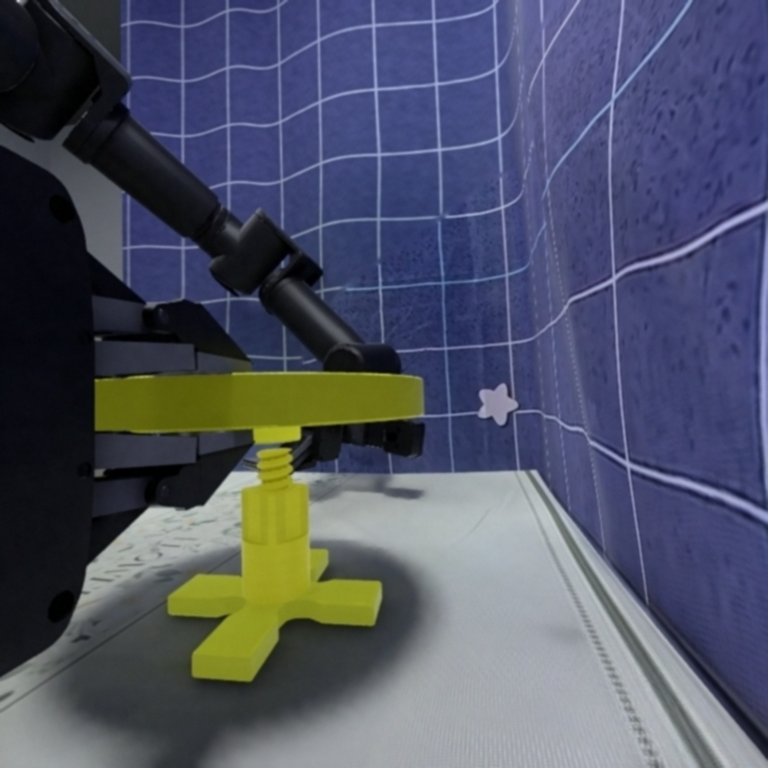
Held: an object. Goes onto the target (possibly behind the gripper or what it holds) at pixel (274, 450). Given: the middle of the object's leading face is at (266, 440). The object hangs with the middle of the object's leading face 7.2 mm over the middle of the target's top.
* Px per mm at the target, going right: 1.6
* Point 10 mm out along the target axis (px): (274, 434)
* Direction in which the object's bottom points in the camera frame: [0.03, 1.00, -0.05]
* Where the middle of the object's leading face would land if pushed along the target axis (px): (266, 452)
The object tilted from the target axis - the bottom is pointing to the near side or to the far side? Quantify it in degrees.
Near side, 1 degree
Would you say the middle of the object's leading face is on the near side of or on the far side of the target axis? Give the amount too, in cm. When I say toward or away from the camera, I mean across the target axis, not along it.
Unclear from this view: probably between 1.20 cm to the near side and 0.90 cm to the far side. I'd look again from closer, or from another side.
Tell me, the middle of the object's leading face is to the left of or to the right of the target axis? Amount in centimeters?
Left, 0.49 cm
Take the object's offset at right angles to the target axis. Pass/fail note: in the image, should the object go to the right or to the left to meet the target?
To the right
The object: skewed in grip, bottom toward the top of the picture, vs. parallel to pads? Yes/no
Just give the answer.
No
